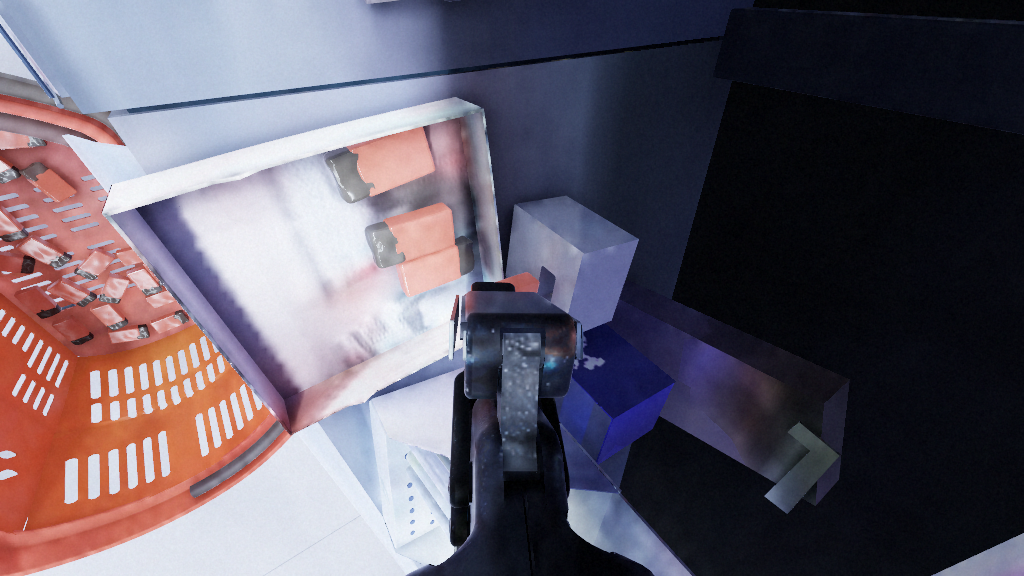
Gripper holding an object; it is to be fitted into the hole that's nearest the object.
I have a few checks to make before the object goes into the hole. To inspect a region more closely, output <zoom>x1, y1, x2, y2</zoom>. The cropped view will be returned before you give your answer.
<zoom>500, 250, 600, 350</zoom>
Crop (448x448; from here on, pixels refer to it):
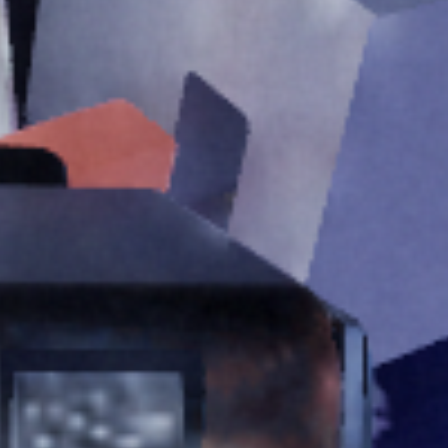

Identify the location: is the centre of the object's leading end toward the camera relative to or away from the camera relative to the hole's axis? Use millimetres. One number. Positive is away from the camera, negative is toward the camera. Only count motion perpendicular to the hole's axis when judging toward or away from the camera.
-3.7

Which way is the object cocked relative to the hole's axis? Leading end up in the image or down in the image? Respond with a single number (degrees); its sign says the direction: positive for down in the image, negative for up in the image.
-3

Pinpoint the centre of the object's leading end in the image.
[141, 187]

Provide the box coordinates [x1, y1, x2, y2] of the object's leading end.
[104, 99, 180, 269]

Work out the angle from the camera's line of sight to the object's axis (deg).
55

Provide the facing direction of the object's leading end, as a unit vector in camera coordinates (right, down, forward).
[0.79, -0.27, 0.54]

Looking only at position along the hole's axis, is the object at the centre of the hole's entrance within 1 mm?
no

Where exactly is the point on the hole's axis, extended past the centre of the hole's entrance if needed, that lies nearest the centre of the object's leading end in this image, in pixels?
[126, 192]

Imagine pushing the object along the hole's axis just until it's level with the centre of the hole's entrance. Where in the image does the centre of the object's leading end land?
[218, 163]
